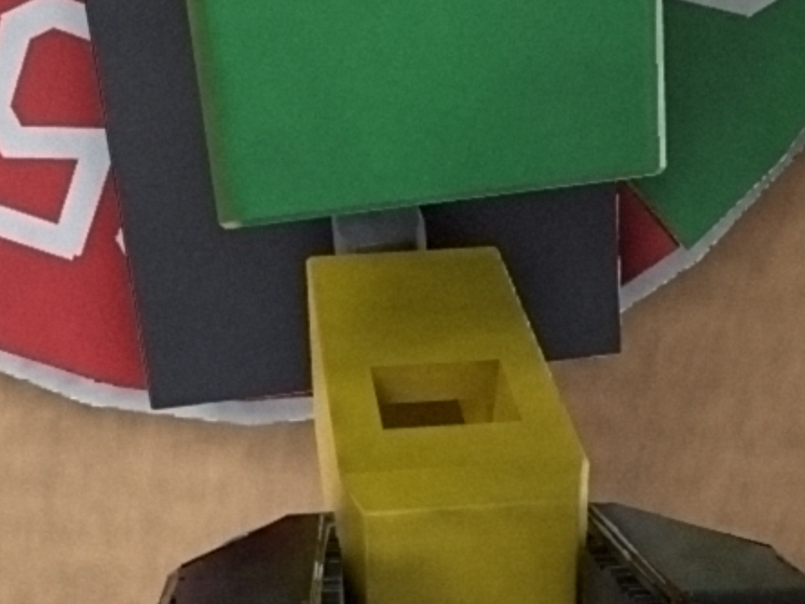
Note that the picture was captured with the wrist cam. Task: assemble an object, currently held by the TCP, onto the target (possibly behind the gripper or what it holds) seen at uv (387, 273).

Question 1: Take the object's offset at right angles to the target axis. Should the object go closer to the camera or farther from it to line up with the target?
Closer

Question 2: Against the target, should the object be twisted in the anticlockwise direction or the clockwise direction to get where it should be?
anticlockwise

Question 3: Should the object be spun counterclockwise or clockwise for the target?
Counterclockwise
